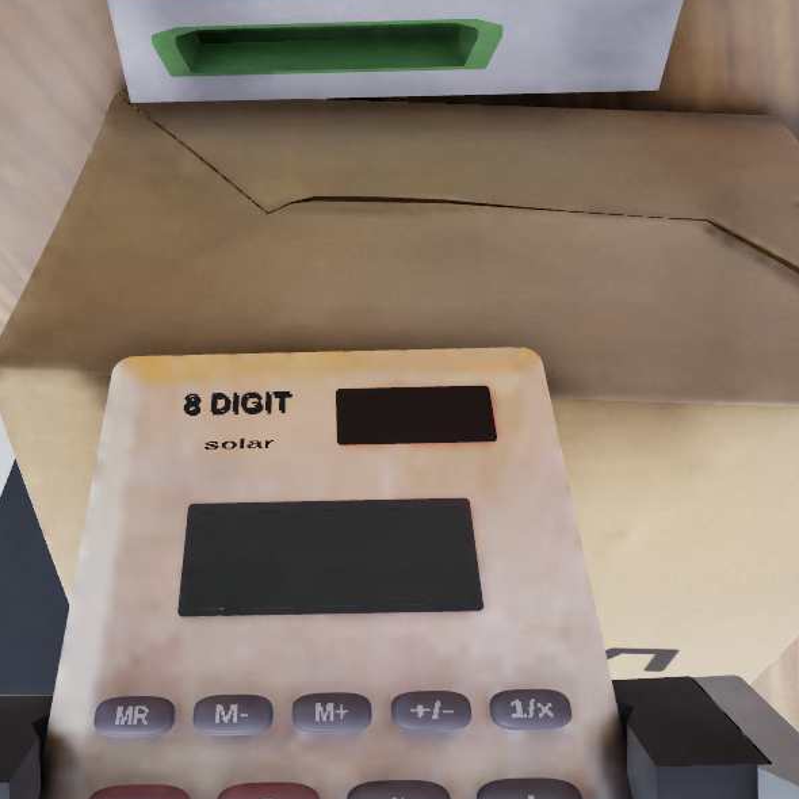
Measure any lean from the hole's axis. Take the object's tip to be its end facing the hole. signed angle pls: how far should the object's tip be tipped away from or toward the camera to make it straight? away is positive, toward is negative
+10°

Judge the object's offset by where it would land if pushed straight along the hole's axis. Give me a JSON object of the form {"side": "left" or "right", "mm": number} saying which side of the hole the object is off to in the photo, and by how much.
{"side": "right", "mm": 2}

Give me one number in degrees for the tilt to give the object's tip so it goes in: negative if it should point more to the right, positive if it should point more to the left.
-3°

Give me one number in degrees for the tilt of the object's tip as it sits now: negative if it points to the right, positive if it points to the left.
+3°

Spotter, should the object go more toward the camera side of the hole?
Yes

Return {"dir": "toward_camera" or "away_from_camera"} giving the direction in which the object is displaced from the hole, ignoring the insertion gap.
{"dir": "away_from_camera"}

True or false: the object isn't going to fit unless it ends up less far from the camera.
True
